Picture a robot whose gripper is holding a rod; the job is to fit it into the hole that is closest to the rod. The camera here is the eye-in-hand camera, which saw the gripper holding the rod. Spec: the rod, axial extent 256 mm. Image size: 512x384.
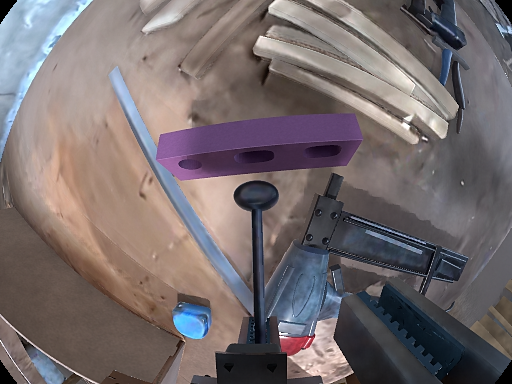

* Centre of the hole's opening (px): [254, 157]
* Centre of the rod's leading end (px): [255, 182]
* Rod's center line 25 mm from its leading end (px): [256, 209]
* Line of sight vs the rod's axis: 66 deg
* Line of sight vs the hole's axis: 63 deg
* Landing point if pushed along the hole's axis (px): [253, 151]
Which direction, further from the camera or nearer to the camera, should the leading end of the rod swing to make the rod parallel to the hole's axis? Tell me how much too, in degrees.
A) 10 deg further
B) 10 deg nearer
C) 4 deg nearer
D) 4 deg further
C
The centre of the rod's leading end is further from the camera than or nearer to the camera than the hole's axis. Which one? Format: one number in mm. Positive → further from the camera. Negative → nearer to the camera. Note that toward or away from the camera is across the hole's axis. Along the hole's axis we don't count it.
-13
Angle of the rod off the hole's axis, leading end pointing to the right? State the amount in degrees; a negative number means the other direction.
1
